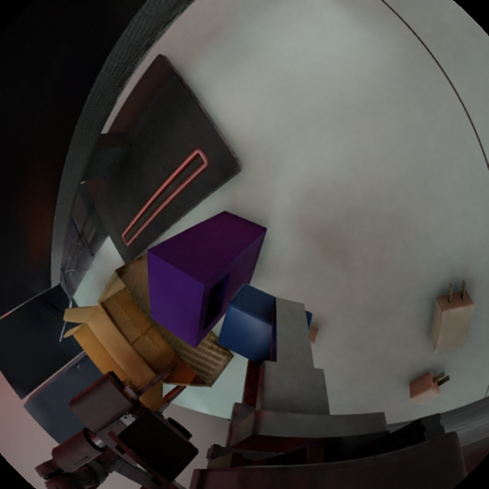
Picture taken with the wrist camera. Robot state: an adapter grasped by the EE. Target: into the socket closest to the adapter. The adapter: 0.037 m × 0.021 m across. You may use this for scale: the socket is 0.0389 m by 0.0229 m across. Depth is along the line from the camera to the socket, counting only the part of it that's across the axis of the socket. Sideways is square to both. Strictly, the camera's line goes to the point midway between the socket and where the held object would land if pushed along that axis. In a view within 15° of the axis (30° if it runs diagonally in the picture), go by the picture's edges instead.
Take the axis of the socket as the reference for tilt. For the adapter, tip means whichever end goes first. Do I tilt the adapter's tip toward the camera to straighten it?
No.

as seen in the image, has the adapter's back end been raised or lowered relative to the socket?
it's been raised.

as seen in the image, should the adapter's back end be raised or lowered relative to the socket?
it should be lowered.

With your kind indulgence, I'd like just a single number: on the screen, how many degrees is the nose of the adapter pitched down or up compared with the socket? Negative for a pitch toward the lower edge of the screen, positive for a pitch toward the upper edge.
-2°

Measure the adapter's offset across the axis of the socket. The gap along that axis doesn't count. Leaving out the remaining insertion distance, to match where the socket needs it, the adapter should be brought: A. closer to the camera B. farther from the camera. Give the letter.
B

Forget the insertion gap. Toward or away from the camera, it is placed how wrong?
Too much toward the camera

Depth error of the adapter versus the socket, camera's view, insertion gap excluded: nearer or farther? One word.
nearer

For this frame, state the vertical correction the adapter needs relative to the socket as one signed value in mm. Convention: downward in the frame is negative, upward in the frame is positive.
+2.2 mm

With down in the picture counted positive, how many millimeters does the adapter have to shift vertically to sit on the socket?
-2.2 mm
